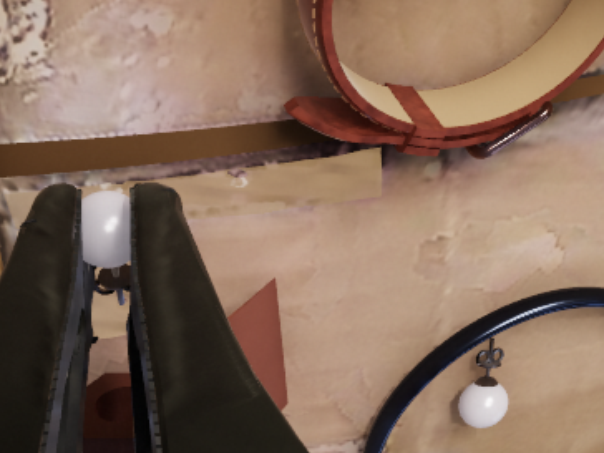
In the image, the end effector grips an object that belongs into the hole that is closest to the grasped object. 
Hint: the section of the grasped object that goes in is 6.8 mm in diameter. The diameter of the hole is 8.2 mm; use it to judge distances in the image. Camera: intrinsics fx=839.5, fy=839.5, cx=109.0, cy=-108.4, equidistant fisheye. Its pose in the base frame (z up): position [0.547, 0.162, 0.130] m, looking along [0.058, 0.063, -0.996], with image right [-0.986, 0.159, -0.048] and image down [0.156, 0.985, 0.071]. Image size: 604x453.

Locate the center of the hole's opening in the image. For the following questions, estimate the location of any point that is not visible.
[123, 403]
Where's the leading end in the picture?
[122, 304]
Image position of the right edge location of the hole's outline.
[152, 398]
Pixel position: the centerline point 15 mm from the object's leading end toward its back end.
[105, 220]
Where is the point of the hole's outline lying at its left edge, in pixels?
[94, 409]
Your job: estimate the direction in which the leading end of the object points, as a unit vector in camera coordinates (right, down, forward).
[0.14, 0.94, 0.32]
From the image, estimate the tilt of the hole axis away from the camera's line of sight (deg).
52 degrees
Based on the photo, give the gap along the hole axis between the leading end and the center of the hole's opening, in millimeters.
17.9 mm
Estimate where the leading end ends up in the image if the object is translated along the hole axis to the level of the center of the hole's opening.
[142, 407]
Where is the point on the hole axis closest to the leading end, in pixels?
[102, 301]
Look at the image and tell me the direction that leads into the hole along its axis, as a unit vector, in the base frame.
[0.00, 1.00, 0.00]
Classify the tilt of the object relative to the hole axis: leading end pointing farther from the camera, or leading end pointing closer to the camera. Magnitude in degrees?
farther, 15 degrees
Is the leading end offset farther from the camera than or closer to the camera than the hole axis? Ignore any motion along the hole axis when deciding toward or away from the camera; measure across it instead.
closer
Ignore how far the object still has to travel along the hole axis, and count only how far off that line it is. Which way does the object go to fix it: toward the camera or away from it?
Away from the camera, 1.6 mm.
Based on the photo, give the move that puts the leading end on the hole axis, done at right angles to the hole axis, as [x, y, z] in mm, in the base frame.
[2.6, 0.0, -1.2]
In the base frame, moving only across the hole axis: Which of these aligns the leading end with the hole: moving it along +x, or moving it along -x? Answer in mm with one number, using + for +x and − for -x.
2.6
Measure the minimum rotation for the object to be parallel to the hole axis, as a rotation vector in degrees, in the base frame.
[15, 0, 1]
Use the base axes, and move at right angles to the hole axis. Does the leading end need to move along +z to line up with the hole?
no
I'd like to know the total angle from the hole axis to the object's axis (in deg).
15 degrees
